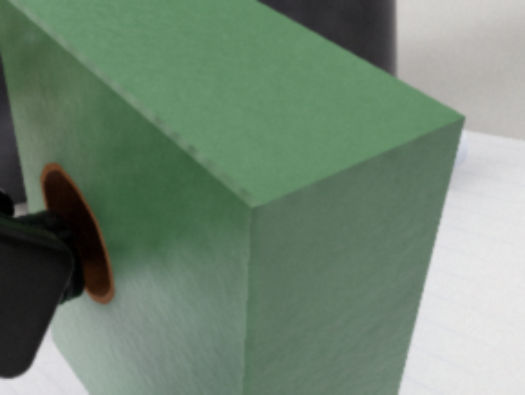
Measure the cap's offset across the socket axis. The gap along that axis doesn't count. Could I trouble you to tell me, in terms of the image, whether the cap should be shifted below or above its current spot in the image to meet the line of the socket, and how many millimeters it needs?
Above, 2 mm

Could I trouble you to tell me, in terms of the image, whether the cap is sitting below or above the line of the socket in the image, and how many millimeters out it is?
Below, 2 mm

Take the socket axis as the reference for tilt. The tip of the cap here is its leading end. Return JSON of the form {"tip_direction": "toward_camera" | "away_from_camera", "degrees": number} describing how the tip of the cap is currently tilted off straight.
{"tip_direction": "away_from_camera", "degrees": 1.5}

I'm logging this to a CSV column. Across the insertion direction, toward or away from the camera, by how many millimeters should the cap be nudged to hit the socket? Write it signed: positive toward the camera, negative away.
2

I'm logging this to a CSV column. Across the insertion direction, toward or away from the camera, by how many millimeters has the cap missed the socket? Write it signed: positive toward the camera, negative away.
-2

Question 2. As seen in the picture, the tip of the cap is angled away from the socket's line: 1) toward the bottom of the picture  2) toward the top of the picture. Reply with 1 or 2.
1
